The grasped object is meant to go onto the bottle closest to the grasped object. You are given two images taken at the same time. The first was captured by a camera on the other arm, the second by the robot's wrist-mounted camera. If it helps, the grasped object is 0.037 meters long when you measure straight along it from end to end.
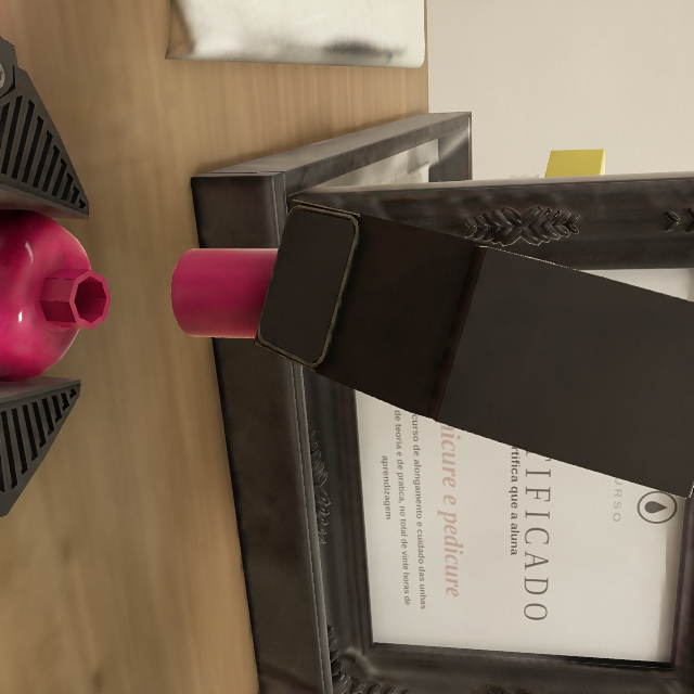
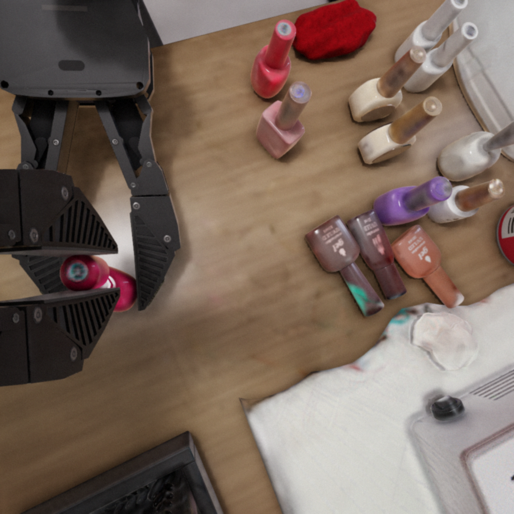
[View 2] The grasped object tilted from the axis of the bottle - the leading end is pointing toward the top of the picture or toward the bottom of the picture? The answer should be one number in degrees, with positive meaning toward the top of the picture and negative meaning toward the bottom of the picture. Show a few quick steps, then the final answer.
Leading end at (92, 272)
30 mm back along its center line: (81, 272)
If it were straight, that would be at (78, 267)
The difference has a component of 4.9 px toward the bottom of the picture
At about 2.12 px/mm, that's 4.9 / 2.12 = 2.3 mm
Its tail end leans asin(2.3 / 30) = 4° that way, so its leading end points toward the top of the picture
Answer: 4
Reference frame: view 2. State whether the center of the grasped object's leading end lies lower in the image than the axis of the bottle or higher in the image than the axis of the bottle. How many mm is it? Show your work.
Leading end at (92, 272), bottle at (99, 285)
Gap along the axis ≈ 31.1 mm
Pushed straight on, it lands at (103, 275)
Its miss has a component of 10.3 px toward the top of the picture
Scale that way ≈ 1.63 px/mm
Offset = 10.3 / 1.63 = 6.3 mm
Answer: higher, 6.3 mm
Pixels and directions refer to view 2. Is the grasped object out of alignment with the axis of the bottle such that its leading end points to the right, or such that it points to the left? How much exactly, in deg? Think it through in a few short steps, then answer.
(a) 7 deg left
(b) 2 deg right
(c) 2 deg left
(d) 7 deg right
Leading end at (92, 272)
30 mm back along its center line: (81, 272)
If it were straight, that would be at (78, 267)
The difference has a component of 2.7 px to the right
At about 2.24 px/mm, that's 2.7 / 2.24 = 1.2 mm
Its tail end leans asin(1.2 / 30) = 2° that way, so its leading end points to the left
Answer: c
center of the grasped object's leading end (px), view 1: (192, 293)
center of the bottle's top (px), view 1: (90, 299)
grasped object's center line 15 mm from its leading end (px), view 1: (259, 294)
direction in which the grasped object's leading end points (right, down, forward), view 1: [-0.95, -0.03, 0.30]
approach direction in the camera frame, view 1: [-0.92, -0.07, 0.38]
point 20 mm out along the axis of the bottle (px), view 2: (92, 284)
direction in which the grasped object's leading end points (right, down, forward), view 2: [-0.21, 0.03, 0.98]
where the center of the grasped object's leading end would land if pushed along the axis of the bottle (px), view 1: (72, 286)
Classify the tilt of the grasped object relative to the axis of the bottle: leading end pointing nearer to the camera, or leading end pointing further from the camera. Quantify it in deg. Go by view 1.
nearer, 5 deg
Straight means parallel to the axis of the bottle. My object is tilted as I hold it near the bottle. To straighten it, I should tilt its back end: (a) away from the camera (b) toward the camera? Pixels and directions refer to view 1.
b
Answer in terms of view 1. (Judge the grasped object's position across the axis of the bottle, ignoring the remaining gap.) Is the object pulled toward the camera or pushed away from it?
pulled
